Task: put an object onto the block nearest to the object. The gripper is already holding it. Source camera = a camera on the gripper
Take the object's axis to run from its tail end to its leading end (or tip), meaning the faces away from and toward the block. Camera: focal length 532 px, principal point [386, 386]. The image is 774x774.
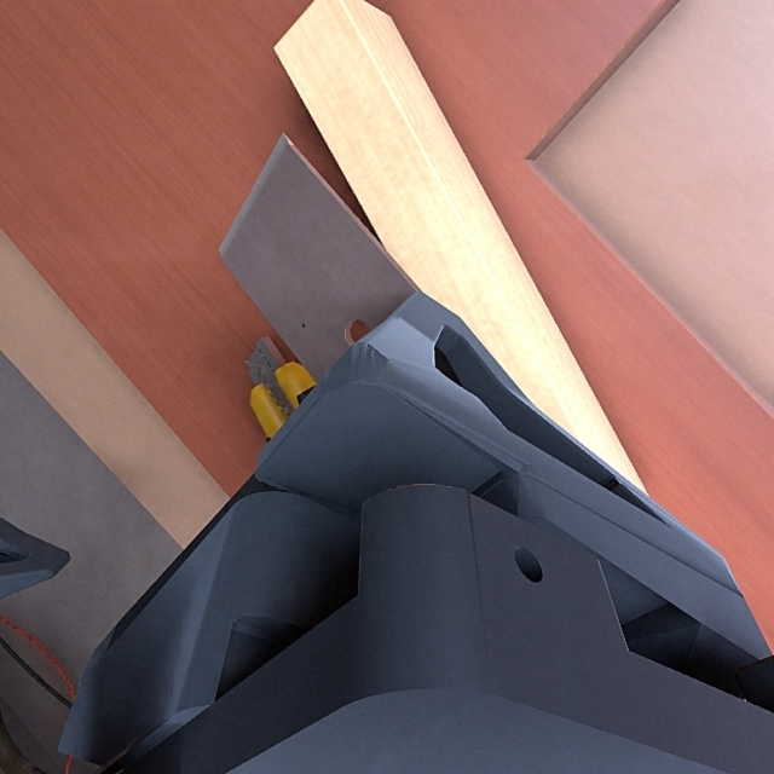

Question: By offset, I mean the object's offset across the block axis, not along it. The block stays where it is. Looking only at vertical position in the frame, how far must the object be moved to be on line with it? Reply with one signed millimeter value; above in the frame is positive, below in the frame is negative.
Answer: -5 mm
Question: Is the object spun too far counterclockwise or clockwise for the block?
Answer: Counterclockwise
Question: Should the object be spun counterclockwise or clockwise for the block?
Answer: Clockwise
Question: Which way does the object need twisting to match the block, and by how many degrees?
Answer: Clockwise, 17°
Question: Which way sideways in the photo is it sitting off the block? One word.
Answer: left
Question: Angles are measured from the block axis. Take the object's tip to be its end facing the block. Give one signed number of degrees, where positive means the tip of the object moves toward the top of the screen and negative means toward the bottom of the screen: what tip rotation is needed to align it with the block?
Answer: 6
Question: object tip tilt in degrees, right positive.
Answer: 5
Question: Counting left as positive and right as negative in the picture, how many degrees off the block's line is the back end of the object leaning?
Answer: 5°
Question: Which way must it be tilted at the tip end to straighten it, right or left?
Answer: left
